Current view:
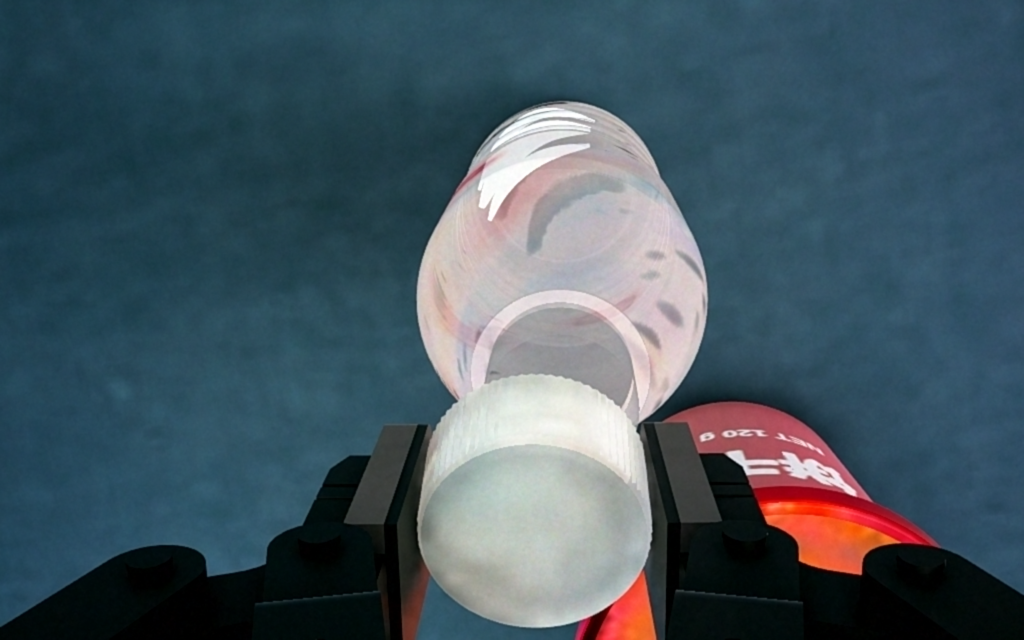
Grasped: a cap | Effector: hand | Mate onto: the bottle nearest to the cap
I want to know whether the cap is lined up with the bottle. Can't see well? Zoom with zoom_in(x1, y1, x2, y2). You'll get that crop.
zoom_in(300, 180, 760, 640)
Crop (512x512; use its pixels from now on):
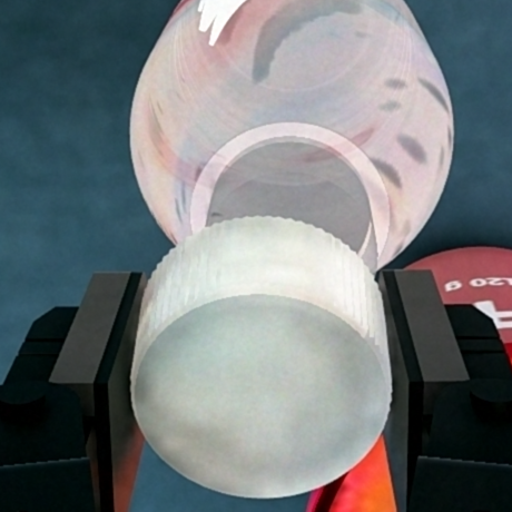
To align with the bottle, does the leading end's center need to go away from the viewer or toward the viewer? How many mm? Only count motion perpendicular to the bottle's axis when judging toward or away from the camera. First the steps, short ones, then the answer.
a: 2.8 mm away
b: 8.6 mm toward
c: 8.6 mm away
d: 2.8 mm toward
Leading end at (262, 320), bottle at (289, 220)
Gap along the axis ≈ 34.1 mm
Pushed straight on, it lands at (267, 236)
Its miss has a component of 16.4 px away from the viewer
Scale that way ≈ 5.93 px/mm
Offset = 16.4 / 5.93 = 2.8 mm
Final answer: d
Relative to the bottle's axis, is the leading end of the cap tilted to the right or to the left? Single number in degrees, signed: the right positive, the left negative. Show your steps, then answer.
Leading end at (262, 320)
10 mm back along its center line: (261, 364)
If it were straight, that would be at (260, 351)
The difference has a component of 1.4 px to the right
At about 7.85 px/mm, that's 1.4 / 7.85 = 0.2 mm
Its rear end leans asin(0.2 / 10) = 1° that way, so its leading end points to the left
Final answer: -1
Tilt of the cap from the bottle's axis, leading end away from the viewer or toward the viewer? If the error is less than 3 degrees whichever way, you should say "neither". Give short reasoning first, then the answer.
If it were straight, the cap would be seen about 23° from end-on
It's seen about 34° from end-on
Its rear end leans 34 - 23 = 11° away from the viewer, so its leading end points toward the viewer
Final answer: toward
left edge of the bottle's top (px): (188, 216)
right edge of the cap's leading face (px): (384, 324)
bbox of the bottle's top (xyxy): [189, 123, 389, 313]
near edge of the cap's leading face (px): (266, 213)
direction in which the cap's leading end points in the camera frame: [0.03, -0.45, 0.89]
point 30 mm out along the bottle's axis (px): (288, 291)
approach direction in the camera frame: [0.04, -0.27, 0.96]
